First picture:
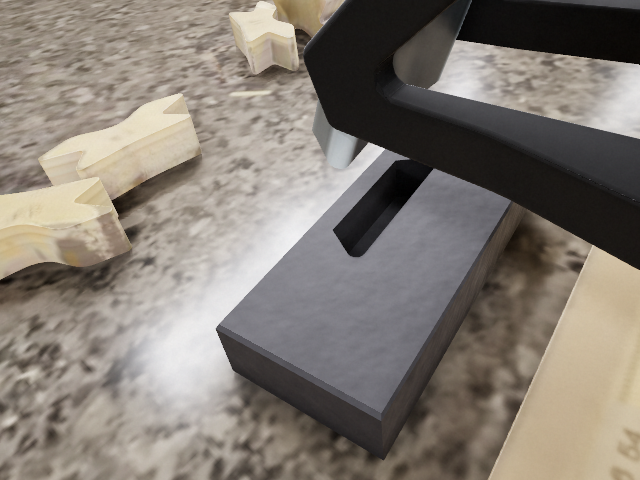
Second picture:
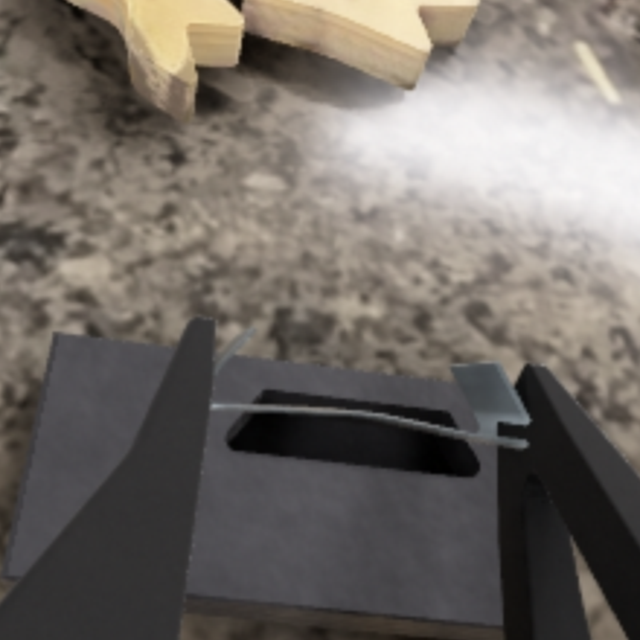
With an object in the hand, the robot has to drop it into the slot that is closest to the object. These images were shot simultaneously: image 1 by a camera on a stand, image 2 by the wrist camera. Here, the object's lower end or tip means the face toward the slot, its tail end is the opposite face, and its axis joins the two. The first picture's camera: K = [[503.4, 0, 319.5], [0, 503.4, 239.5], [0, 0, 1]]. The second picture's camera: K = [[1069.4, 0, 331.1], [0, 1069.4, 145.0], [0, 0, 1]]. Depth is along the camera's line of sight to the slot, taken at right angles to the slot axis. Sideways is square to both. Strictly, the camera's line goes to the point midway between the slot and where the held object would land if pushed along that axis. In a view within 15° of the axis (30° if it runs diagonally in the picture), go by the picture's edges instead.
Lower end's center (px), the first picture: (376, 106)
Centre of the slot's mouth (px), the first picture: (384, 198)
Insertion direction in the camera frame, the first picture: [0.11, 0.72, 0.68]
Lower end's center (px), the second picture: (342, 386)
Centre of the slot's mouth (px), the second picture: (355, 432)
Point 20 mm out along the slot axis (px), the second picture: (377, 398)
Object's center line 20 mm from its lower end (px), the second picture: (369, 386)
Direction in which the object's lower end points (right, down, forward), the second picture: [-0.18, 0.22, 0.96]
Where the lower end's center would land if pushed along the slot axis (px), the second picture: (310, 445)
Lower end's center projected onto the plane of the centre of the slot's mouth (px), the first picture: (381, 219)
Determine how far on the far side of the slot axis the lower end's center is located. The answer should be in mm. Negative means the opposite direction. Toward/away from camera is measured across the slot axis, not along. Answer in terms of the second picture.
-6.7
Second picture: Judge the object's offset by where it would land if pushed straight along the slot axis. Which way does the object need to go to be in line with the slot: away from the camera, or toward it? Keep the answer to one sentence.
It needs to go away from the camera.
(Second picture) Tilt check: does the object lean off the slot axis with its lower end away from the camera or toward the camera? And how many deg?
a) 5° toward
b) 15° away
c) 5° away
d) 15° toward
b
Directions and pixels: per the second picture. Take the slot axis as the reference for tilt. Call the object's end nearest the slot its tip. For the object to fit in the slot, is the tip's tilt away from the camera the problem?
Yes
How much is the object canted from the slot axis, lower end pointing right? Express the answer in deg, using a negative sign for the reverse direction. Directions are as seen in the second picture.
-10
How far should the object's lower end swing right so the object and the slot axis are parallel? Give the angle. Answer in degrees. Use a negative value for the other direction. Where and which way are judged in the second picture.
10
